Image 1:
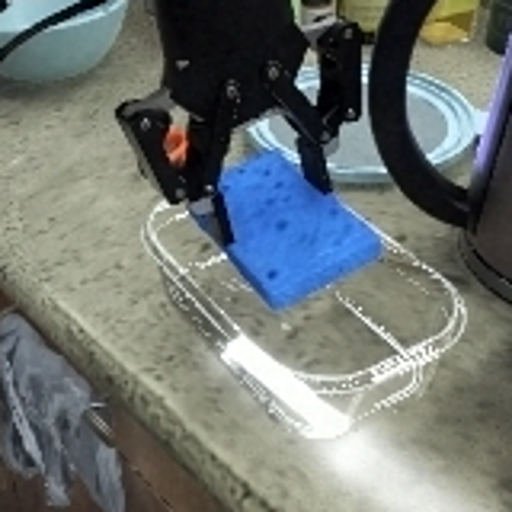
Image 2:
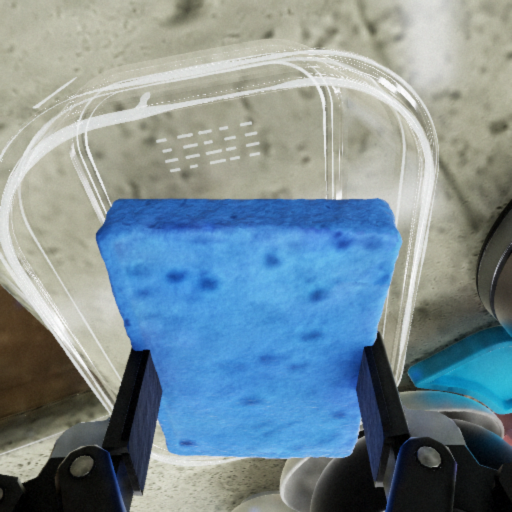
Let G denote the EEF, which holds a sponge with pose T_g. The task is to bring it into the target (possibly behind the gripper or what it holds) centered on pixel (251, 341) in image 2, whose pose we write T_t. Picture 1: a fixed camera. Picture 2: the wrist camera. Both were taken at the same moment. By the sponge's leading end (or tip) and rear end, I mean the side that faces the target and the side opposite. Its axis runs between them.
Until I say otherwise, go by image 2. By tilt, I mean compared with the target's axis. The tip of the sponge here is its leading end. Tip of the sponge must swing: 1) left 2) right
1
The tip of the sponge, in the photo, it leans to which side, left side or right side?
right
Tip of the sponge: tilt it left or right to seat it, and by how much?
Left by 12°
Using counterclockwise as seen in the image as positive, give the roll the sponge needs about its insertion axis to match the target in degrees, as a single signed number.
5
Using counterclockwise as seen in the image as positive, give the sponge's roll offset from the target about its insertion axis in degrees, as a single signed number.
-5
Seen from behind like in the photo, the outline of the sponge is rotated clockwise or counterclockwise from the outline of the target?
clockwise
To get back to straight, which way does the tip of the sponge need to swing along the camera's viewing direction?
Toward the camera
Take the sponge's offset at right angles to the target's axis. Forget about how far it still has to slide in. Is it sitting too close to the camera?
Yes
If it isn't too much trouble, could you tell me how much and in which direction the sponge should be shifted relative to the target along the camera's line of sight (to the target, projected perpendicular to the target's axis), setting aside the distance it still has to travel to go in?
15 mm away from the camera
